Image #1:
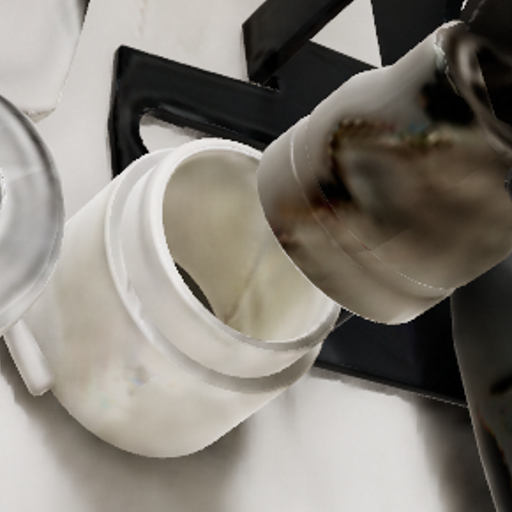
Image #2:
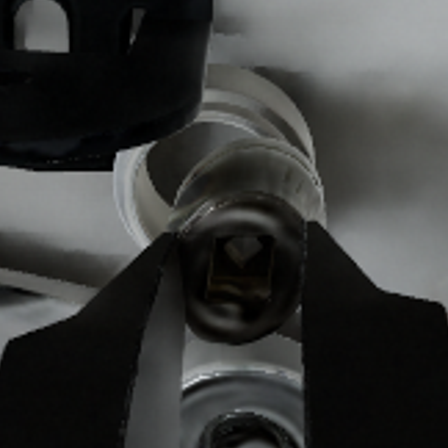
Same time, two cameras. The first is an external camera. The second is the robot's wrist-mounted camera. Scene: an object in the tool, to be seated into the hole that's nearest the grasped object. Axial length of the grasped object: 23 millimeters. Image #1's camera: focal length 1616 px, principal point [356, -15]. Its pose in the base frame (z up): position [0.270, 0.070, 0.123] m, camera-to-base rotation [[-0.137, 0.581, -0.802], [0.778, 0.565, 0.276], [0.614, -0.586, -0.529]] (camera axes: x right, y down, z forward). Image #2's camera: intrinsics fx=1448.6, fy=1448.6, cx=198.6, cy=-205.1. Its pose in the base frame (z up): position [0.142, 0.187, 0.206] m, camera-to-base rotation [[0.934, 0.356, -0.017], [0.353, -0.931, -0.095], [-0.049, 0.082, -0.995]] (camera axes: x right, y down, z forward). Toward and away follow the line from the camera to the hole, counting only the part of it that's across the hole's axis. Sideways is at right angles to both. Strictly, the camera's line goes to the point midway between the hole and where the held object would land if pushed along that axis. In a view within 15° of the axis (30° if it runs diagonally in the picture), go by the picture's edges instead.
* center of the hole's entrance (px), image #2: [214, 196]
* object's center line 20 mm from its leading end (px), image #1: [486, 114]
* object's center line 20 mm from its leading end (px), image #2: [243, 274]
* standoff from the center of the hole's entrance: 1.1 cm
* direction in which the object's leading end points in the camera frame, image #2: [0.06, -0.05, 1.00]
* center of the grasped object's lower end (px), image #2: [248, 213]
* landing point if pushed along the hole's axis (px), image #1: [273, 288]

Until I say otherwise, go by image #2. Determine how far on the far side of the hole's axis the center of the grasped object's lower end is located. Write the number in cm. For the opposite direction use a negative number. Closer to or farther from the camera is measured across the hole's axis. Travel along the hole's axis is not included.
-0.2

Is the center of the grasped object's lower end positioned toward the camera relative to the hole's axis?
yes
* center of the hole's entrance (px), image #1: [252, 242]
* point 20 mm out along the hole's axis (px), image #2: [208, 257]
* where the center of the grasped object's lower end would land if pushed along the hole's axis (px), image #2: [249, 183]

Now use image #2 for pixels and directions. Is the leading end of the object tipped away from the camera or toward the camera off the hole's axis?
away

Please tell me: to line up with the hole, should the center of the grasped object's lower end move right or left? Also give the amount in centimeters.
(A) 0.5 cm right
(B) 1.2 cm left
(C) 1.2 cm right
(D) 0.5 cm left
D

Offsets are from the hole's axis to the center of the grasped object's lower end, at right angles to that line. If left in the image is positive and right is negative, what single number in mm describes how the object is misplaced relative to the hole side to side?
-5 mm
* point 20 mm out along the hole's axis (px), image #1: [380, 132]
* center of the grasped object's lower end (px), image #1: [340, 232]

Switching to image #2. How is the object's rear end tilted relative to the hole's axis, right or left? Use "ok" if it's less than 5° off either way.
ok

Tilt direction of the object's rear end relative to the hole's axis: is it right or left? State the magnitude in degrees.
left, 0.9°

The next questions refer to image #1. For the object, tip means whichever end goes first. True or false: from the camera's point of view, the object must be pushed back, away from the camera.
True

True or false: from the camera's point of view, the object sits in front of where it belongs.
True

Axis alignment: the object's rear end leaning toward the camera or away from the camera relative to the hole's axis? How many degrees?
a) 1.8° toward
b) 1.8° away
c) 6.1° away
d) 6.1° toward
b

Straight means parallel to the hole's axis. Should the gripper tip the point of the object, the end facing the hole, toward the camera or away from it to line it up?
Away from it
